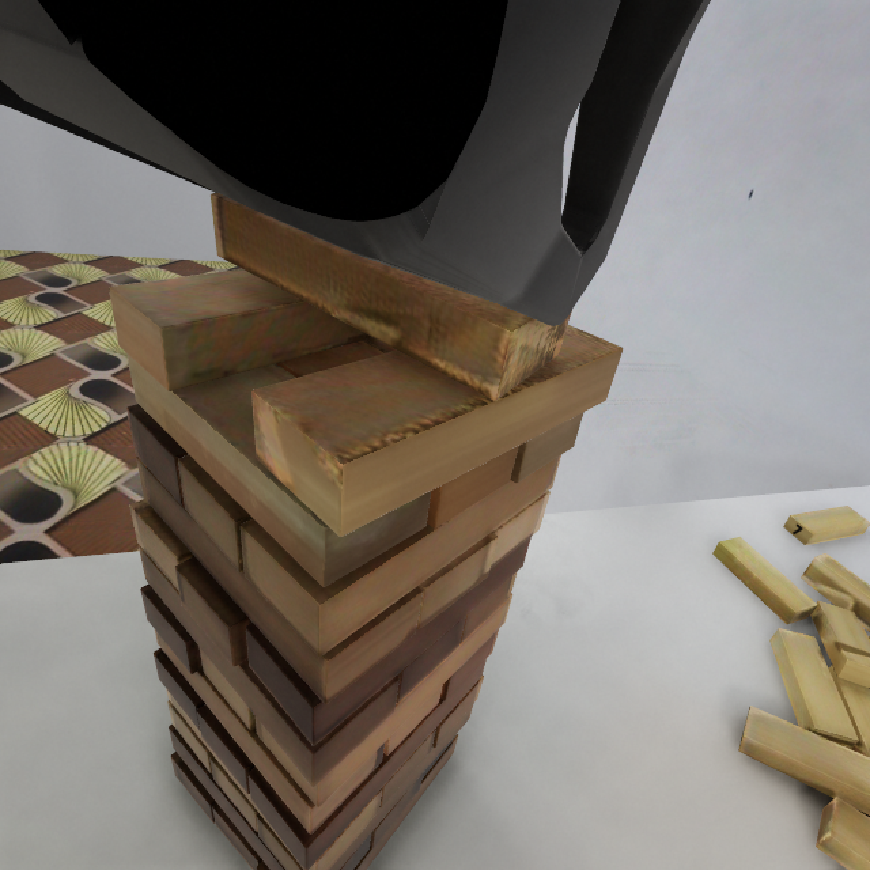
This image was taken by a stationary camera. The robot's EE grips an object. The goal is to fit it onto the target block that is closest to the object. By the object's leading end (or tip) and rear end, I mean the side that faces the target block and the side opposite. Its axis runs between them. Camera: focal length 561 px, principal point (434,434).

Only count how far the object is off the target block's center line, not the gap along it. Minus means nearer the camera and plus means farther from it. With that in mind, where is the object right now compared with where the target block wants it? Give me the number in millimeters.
+1 mm
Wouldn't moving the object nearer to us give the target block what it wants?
Yes
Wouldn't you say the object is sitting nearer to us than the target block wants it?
No
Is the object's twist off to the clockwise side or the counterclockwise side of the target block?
counterclockwise
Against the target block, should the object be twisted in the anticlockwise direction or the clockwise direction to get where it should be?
clockwise
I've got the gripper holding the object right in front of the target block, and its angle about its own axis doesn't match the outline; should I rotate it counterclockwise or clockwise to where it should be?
Rotate it 8° clockwise.
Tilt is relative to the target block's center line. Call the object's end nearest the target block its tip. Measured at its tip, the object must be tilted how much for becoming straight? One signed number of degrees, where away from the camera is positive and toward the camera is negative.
-5°
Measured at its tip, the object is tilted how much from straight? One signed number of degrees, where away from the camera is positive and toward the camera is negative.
+5°
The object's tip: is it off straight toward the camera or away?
Away, by 5°.
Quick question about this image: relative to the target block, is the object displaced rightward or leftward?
It's displaced rightward.
